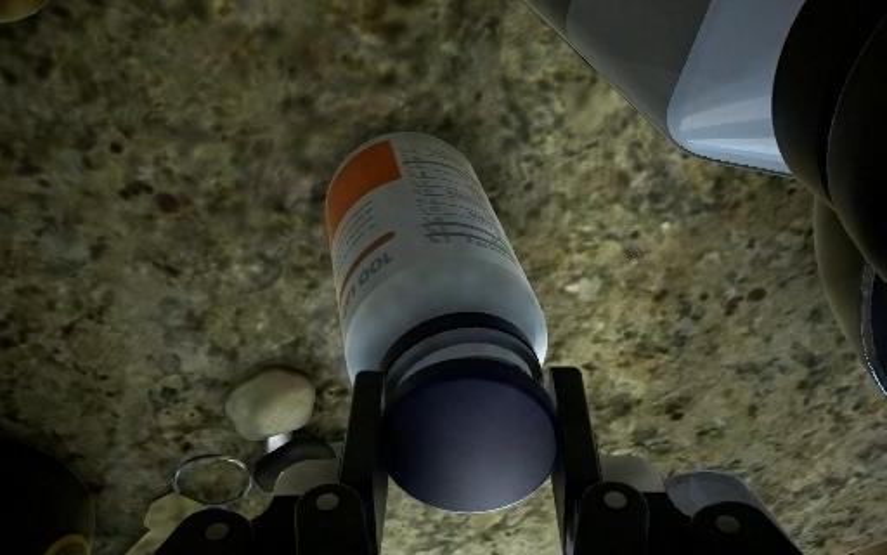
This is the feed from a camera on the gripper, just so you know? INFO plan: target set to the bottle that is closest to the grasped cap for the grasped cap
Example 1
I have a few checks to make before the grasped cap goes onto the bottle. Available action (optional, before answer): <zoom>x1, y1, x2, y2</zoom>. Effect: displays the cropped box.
<zoom>310, 220, 630, 540</zoom>
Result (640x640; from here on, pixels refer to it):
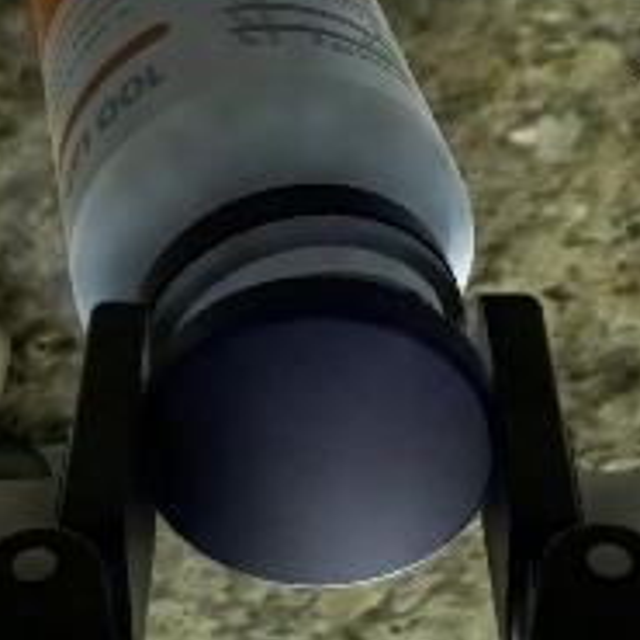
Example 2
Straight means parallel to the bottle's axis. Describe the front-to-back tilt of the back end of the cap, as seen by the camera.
Leaning toward the camera
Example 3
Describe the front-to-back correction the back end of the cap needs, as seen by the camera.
Leaning away from the camera
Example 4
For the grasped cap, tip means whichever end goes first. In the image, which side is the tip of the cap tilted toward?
Right
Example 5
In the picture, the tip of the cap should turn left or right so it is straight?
left
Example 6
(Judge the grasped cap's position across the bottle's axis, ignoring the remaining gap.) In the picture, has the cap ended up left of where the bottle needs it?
Yes
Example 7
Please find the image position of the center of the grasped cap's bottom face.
[317, 418]
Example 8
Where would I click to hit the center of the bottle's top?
[314, 388]
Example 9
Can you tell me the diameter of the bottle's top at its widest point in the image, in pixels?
298
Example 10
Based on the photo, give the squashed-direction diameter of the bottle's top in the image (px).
216
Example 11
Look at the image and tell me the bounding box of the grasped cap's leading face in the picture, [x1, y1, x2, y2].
[141, 274, 494, 548]
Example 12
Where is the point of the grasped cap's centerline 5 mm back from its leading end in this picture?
[318, 449]
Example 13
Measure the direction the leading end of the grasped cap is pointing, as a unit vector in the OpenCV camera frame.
[0.01, -0.50, 0.86]
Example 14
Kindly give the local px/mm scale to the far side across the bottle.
6.6
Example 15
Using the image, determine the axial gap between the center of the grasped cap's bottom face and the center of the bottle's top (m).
0.0045
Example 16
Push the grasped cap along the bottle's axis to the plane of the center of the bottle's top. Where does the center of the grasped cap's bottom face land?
[309, 390]
